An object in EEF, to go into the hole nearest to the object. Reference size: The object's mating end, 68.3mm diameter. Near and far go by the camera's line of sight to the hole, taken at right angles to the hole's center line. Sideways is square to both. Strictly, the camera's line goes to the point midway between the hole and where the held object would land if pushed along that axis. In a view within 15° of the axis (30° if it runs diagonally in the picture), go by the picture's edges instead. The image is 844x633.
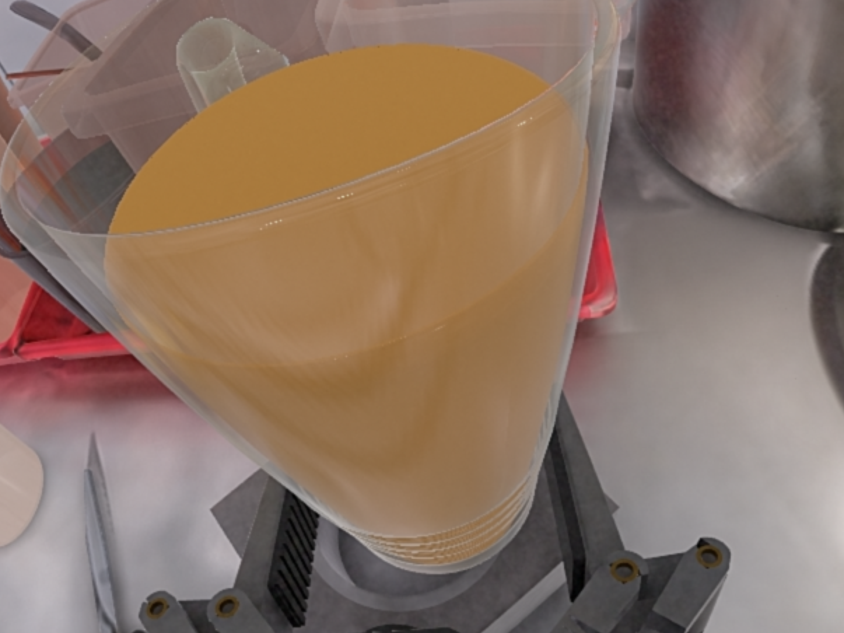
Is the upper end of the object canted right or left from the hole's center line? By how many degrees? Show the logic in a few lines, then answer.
Lower end at [439, 484]
50 mm back along its center line: [415, 413]
If it were straight, that would be at [413, 414]
The difference has a component of 2.1 px right
At about 3.75 px/mm, that's 2.1 / 3.75 = 0.6 mm
Its upper end leans asin(0.6 / 50) = 1° that way, so its lower end points left
Answer: Right, 1°
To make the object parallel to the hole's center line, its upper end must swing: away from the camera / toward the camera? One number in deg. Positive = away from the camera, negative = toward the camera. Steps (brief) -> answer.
If it were straight, the object would be seen about 23° from end-on
It's seen about 23° from end-on
Its upper end leans 23 - 23 = 0°
Answer: 0
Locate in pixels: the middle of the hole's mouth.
[402, 501]
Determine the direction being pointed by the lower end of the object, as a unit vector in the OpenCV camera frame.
[0.13, 0.45, 0.88]
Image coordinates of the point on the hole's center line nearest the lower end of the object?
[393, 486]
